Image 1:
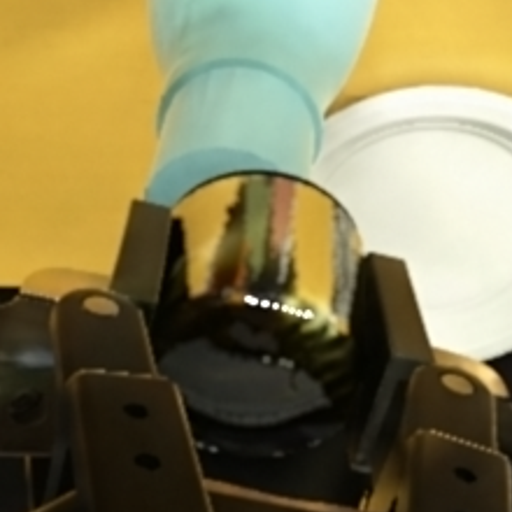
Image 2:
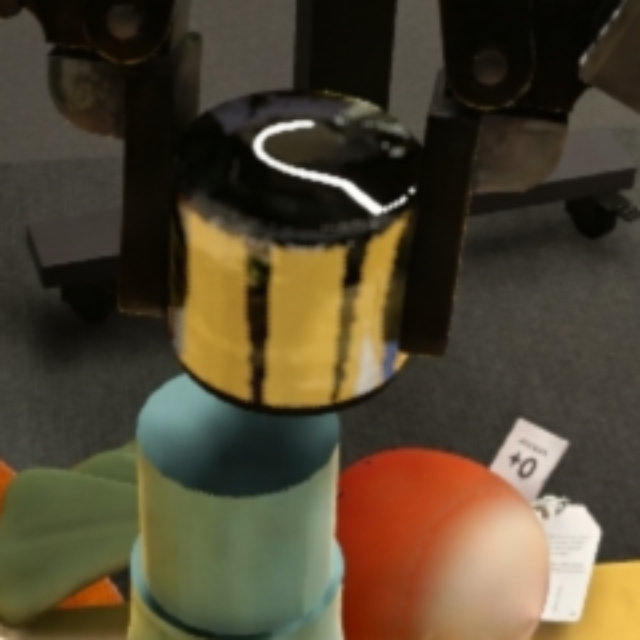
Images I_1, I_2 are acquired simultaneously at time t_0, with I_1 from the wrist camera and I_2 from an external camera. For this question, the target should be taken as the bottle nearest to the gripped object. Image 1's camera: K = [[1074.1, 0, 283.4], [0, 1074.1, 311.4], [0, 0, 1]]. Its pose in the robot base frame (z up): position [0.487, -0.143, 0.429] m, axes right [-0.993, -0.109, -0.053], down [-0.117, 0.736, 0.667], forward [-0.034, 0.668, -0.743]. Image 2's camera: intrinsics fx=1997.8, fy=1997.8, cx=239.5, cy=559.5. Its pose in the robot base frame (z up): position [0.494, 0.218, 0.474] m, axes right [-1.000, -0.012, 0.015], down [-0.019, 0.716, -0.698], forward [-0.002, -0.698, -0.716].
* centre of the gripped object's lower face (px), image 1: [261, 251]
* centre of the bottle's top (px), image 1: [224, 218]
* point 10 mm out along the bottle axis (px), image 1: [219, 250]
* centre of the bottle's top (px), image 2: [238, 426]
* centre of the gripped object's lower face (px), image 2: [289, 339]
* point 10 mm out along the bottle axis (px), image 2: [239, 378]
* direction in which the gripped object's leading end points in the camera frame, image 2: [-0.02, 0.70, 0.71]
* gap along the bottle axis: 14.2 mm
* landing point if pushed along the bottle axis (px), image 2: [287, 408]
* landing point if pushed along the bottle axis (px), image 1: [266, 204]

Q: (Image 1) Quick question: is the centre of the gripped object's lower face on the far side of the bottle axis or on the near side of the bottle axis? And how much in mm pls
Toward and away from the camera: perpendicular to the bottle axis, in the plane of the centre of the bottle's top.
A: 4.6 mm to the near side

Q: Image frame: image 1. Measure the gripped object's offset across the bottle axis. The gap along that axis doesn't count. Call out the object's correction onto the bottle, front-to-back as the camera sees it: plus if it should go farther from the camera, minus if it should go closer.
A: +4.6 mm

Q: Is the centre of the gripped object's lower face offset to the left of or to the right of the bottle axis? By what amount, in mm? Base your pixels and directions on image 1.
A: 7.6 mm right

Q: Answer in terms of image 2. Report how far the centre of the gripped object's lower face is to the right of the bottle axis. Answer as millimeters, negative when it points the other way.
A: 7.6

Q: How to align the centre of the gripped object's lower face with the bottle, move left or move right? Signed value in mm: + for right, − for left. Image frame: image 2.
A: -7.6
